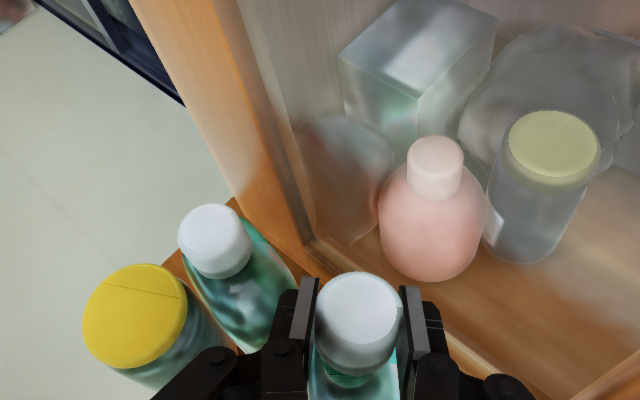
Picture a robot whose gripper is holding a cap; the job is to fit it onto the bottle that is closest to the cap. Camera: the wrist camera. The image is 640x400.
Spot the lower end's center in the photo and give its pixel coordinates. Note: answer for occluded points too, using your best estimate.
(354, 334)

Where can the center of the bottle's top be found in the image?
(345, 346)

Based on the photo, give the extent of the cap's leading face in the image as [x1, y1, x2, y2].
[314, 296, 396, 375]

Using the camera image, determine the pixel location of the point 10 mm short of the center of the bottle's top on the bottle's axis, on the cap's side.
(342, 339)

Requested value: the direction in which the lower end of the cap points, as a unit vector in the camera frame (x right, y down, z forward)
[-0.02, 0.58, 0.81]

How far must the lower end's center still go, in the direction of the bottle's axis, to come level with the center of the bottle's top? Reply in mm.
14 mm

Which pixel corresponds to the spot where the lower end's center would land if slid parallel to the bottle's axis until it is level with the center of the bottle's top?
(357, 344)

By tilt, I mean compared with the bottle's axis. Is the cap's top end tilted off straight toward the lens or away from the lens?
Away from the lens, 1.6 degrees.

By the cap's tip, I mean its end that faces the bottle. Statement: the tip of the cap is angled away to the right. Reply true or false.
false
